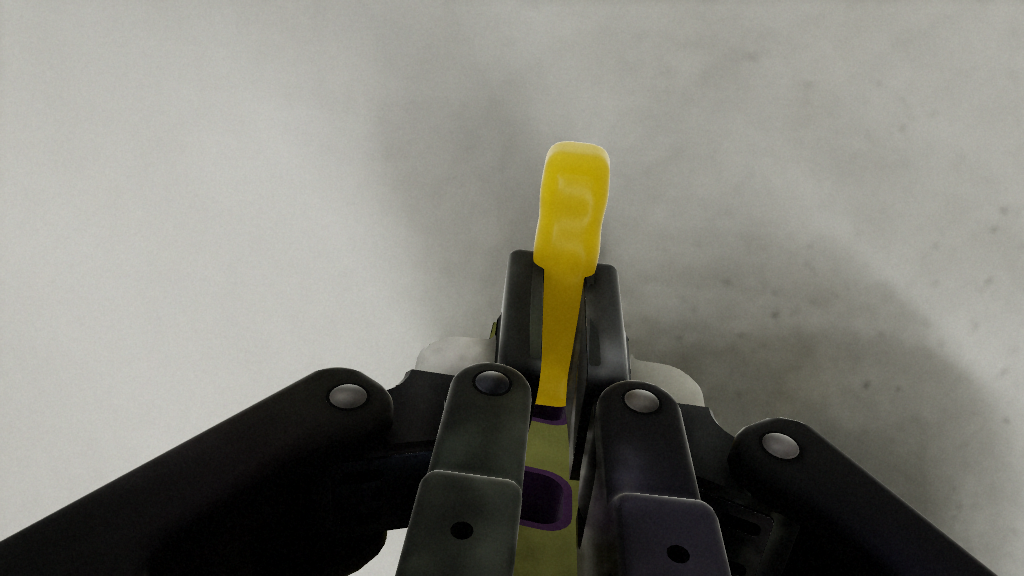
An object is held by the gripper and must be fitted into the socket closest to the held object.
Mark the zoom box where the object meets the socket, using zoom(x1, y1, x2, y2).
zoom(310, 126, 760, 576)
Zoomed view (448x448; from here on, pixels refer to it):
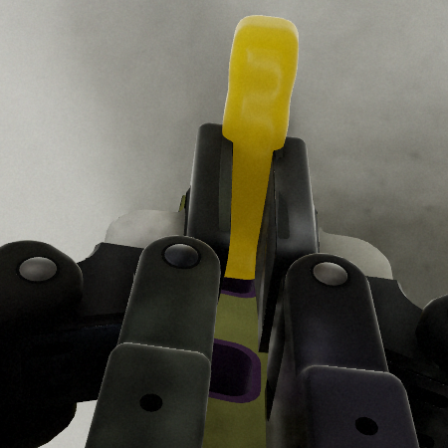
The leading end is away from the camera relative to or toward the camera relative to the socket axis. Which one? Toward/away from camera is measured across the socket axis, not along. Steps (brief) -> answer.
Leading end at (235, 267), socket at (211, 365)
Gap along the axis ≈ 22.1 mm
Pushed straight in, it lands at (213, 356)
Its miss has a component of 9.2 px away from the camera
Scale that way ≈ 2.72 px/mm
Offset = 9.2 / 2.72 = 3.4 mm
Answer: Away
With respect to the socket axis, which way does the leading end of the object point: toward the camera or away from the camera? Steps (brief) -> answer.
If it were straight, the object would be seen about 62° from end-on
It's seen about 53° from end-on
Its back end leans 62 - 53 = 9° toward the camera, so its leading end points away from the camera
Answer: Away
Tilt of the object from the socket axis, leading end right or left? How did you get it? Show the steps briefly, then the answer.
Leading end at (235, 267)
50 mm back along its center line: (266, 37)
If it were straight, that would be at (295, 30)
The difference has a component of 26.4 px left
At about 5.62 px/mm, that's 26.4 / 5.62 = 4.7 mm
Its back end leans asin(4.7 / 50) = 5° that way, so its leading end points right
Answer: Right
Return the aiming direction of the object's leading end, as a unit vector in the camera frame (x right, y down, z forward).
[-0.08, 0.86, 0.50]
